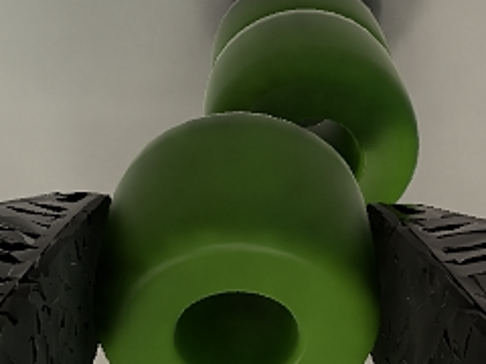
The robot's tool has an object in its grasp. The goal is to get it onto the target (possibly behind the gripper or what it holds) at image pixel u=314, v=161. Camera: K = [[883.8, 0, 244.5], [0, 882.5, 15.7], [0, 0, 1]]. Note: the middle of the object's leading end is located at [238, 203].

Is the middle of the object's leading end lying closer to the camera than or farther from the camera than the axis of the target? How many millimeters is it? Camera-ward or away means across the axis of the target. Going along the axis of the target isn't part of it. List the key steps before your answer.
Leading end at [238, 203], target at [314, 161]
Gap along the axis ≈ 11.1 mm
Pushed straight on, it lands at [235, 151]
Its miss has a component of 19.4 px closer to the camera
Scale that way ≈ 6.95 px/mm
Offset = 19.4 / 6.95 = 2.8 mm
Answer: 2.8 mm closer
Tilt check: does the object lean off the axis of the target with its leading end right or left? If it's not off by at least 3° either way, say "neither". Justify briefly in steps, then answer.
Leading end at [238, 203]
10 mm back along its center line: [237, 268]
If it were straight, that would be at [240, 259]
The difference has a component of 4.2 px left
At about 9.83 px/mm, that's 4.2 / 9.83 = 0.4 mm
Its rear end leans asin(0.4 / 10) = 2° that way, so its leading end points right
Answer: neither
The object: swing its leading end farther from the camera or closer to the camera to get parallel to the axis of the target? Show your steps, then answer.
If it were straight, the object would be seen about 34° from end-on
It's seen about 40° from end-on
Its rear end leans 40 - 34 = 6° farther from the camera, so its leading end points closer to the camera
Answer: Farther
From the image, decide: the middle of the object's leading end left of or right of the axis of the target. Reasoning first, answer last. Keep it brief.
Leading end at [238, 203], target at [314, 161]
Gap along the axis ≈ 11.1 mm
Pushed straight on, it lands at [235, 151]
Its miss has a component of 76.7 px left
Scale that way ≈ 8.06 px/mm
Offset = 76.7 / 8.06 = 9.5 mm
Answer: Left
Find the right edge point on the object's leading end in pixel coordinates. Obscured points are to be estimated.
[356, 192]
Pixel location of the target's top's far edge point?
[322, 247]
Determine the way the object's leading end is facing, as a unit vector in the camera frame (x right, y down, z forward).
[0.00, -0.48, 0.88]
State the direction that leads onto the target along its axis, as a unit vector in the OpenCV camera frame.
[-0.03, -0.38, 0.92]
